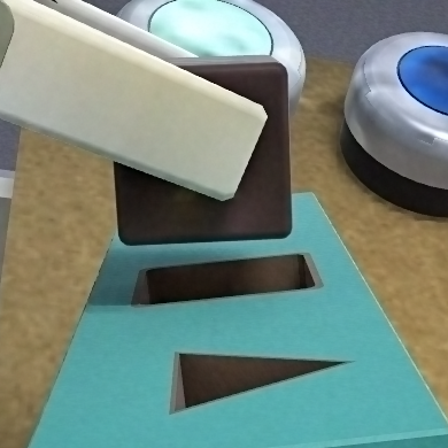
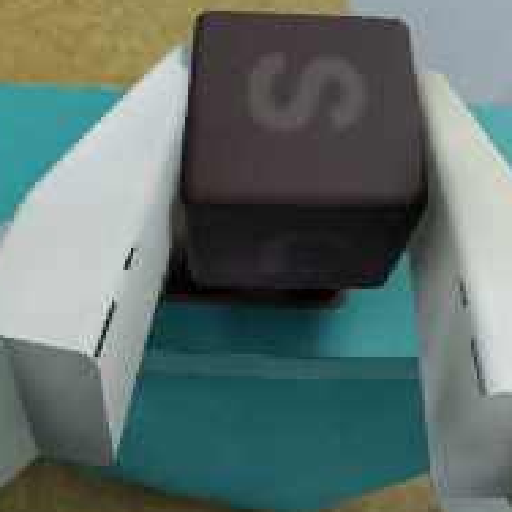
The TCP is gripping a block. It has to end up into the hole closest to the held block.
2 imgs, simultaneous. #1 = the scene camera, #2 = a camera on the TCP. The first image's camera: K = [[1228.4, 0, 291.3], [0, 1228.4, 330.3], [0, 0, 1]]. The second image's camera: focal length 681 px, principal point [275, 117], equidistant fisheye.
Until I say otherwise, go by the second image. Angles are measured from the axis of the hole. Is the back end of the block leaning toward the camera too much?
No
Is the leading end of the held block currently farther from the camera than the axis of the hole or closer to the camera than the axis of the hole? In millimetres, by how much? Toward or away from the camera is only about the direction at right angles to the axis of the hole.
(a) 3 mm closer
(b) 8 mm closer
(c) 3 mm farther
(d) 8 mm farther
a
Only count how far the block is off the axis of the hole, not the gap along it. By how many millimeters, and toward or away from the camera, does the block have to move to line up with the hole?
3 mm away from the camera.
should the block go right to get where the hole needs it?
no
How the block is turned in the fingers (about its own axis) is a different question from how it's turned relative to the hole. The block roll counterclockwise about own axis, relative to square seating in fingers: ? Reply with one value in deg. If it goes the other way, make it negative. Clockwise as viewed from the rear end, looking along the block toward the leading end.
5
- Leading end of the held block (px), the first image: [205, 228]
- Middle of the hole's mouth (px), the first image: [226, 277]
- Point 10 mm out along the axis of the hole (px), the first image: [220, 229]
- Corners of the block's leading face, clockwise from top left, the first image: [126, 217], [279, 211], [293, 240], [119, 248]
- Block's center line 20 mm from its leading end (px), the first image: [199, 124]
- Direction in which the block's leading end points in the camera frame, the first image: [0.03, 0.96, 0.27]
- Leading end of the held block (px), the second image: [289, 203]
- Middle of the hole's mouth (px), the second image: [249, 211]
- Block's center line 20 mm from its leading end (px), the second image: [299, 142]
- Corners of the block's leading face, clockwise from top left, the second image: [203, 123], [374, 129], [385, 291], [191, 287]
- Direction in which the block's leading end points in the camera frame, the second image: [-0.05, 0.56, 0.83]
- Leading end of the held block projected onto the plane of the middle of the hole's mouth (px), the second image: [286, 228]
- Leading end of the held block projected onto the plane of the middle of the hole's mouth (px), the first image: [211, 287]
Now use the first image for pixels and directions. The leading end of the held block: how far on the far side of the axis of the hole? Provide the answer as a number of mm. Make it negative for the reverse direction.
-7
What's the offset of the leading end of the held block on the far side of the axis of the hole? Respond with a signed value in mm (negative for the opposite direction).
-7
